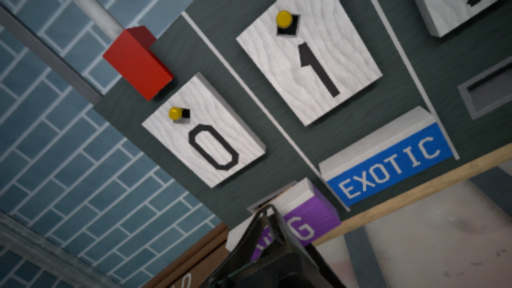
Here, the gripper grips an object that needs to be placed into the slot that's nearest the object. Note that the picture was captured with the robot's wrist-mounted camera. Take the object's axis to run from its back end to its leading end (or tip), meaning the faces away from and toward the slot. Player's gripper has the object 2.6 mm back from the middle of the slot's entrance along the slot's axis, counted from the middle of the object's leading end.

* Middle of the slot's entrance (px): [280, 205]
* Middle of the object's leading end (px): [279, 204]
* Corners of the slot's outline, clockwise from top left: [252, 208], [293, 185], [308, 201], [267, 223]
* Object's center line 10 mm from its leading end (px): [280, 212]
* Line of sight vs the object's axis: 36°
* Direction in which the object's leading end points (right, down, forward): [0.06, -0.38, 0.92]
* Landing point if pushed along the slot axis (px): [279, 202]

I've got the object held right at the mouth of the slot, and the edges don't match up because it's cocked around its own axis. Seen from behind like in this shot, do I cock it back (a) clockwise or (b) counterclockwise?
a

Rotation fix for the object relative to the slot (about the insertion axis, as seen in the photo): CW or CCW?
CW

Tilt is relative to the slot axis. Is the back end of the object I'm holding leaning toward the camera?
Yes.

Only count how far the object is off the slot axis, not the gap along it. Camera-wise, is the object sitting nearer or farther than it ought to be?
nearer

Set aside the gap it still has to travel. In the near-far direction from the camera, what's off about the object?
It's too near the camera.
